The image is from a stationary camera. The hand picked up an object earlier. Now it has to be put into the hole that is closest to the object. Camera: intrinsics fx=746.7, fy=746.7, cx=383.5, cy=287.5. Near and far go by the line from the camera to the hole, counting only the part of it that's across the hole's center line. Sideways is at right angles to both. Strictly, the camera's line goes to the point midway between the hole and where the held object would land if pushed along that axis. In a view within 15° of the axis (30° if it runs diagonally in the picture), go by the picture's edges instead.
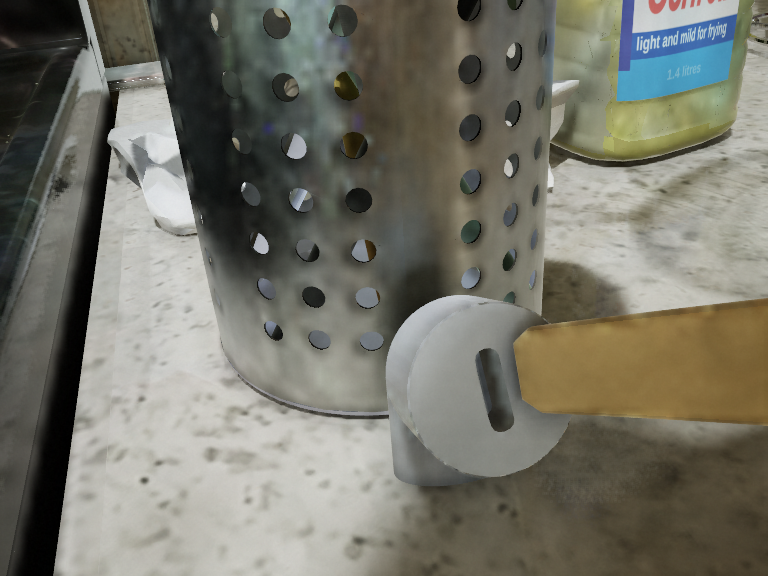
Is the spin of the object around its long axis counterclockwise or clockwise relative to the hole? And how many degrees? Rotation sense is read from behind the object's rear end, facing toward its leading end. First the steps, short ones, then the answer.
Across its leading end, its midline runs from (518, 338) to (529, 402)
Matched to the hole, that would run from (514, 339) to (532, 401)
So it's rolled about 8° clockwise
So: Clockwise, 8°
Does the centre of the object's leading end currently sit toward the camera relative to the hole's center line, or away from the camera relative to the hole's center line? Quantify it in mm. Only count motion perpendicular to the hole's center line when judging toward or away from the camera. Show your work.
Leading end at (523, 370), hole at (494, 390)
Gap along the axis ≈ 1.9 mm
Pushed straight in, it lands at (520, 369)
Its miss has a component of 14.4 px away from the camera
Scale that way ≈ 4.14 px/mm
Offset = 14.4 / 4.14 = 3.5 mm
So: Away, 3.5 mm
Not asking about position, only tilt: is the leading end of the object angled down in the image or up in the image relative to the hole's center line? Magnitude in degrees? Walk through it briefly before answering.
Leading end at (523, 370)
50 mm back along its center line: (651, 363)
If it were straight, that would be at (633, 417)
The difference has a component of 56.6 px up in the image
At about 6.14 px/mm, that's 56.6 / 6.14 = 9.2 mm
Its rear end leans asin(9.2 / 50) = 11° that way, so its leading end points down in the image
So: Down, 11°
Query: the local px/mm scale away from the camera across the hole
4.2
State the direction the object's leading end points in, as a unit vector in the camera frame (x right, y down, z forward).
[-0.24, 0.13, 0.96]
